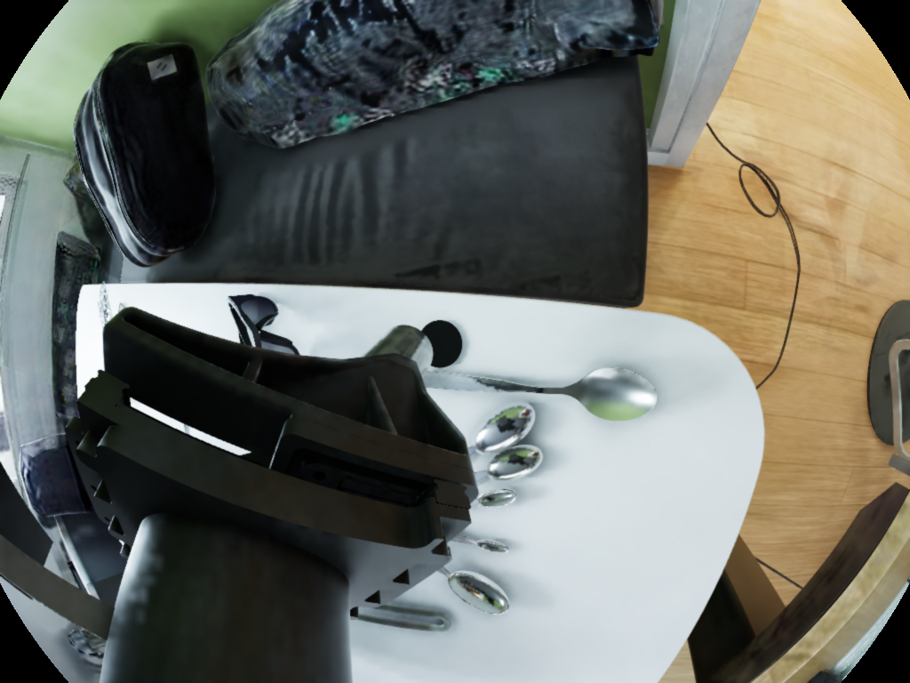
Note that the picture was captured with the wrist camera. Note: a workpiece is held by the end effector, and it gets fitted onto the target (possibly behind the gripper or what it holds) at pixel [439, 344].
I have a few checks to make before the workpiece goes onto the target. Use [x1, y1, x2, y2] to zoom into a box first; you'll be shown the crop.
[350, 290, 470, 410]
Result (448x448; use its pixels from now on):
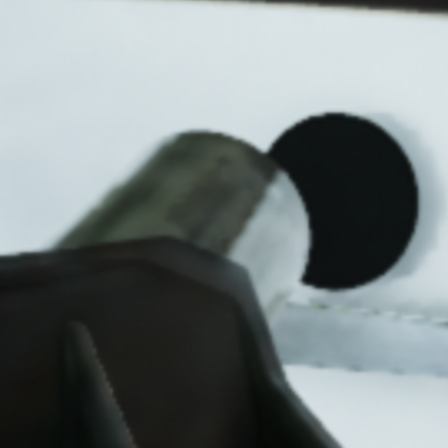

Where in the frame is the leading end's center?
[208, 229]

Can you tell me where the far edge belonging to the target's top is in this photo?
[251, 205]

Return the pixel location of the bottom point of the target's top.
[337, 291]

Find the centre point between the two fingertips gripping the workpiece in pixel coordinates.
[136, 360]

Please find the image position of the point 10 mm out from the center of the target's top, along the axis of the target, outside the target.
[311, 202]

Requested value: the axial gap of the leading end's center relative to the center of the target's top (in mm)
44

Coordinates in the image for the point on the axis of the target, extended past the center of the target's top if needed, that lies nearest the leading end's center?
[225, 204]

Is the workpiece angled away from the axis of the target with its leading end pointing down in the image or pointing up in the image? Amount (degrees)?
20° up

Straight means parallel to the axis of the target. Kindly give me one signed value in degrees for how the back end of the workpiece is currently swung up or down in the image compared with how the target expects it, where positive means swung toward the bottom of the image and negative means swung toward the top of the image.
+20°

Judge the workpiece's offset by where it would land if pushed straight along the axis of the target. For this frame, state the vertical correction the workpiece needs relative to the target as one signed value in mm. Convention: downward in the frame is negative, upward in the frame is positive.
+4 mm

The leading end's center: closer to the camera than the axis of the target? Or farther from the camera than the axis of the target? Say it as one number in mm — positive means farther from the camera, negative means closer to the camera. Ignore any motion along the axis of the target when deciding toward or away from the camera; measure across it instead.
3

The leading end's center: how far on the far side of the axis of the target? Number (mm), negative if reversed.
3

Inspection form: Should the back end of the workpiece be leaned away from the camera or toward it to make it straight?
The back end should be leaned 8° away from the camera.

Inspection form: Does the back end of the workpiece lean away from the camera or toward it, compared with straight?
The back end leans 8° toward the camera.

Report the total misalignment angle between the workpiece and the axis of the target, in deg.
22
